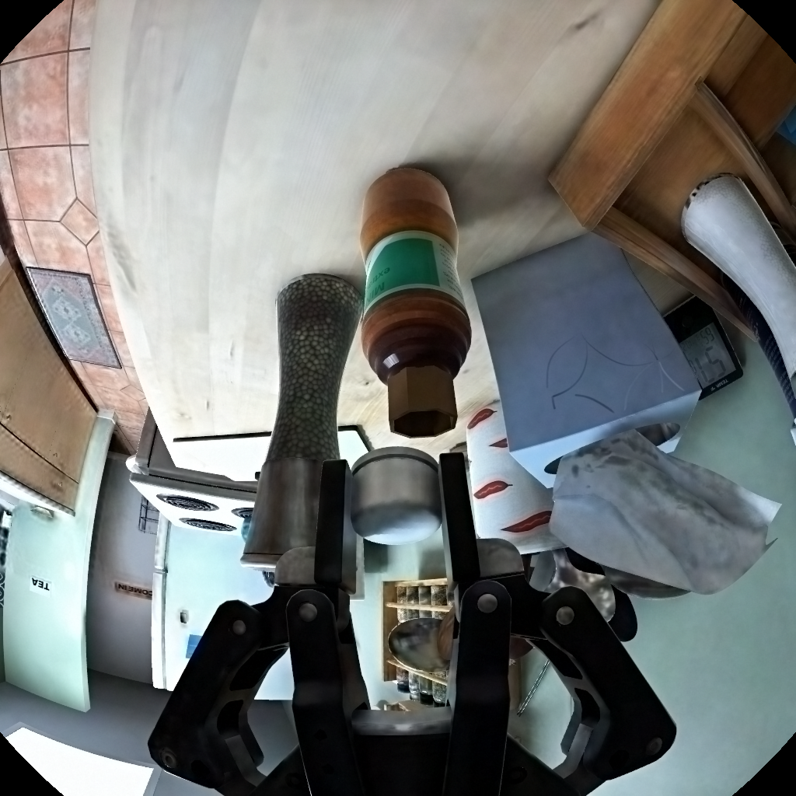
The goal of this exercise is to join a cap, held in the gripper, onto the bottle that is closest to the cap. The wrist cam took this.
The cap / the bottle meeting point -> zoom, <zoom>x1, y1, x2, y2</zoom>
<zoom>300, 310, 510, 520</zoom>
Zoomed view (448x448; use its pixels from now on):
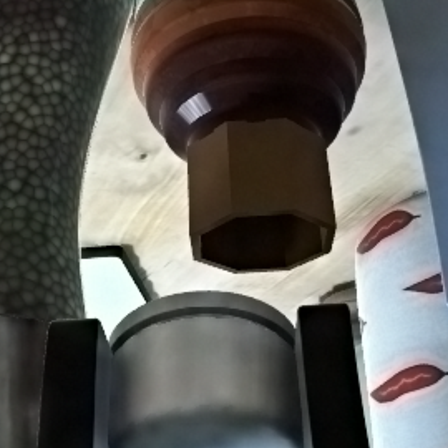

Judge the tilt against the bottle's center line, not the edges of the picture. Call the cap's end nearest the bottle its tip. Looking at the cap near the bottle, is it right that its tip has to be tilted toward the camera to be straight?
Yes

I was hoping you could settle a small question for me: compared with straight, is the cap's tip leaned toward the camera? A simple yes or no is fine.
No

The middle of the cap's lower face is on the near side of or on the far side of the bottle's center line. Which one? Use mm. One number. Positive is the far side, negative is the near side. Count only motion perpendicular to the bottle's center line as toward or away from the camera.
+3

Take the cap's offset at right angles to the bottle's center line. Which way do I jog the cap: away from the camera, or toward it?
toward

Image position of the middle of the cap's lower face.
(203, 353)

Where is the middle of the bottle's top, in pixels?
(262, 244)

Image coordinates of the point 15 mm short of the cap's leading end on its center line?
(206, 435)

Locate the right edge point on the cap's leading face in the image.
(300, 346)

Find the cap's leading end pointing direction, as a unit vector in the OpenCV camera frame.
[-0.03, -0.65, 0.76]

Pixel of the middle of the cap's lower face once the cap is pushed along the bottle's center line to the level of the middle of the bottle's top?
(200, 255)

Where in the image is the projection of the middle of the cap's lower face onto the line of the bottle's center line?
(270, 343)
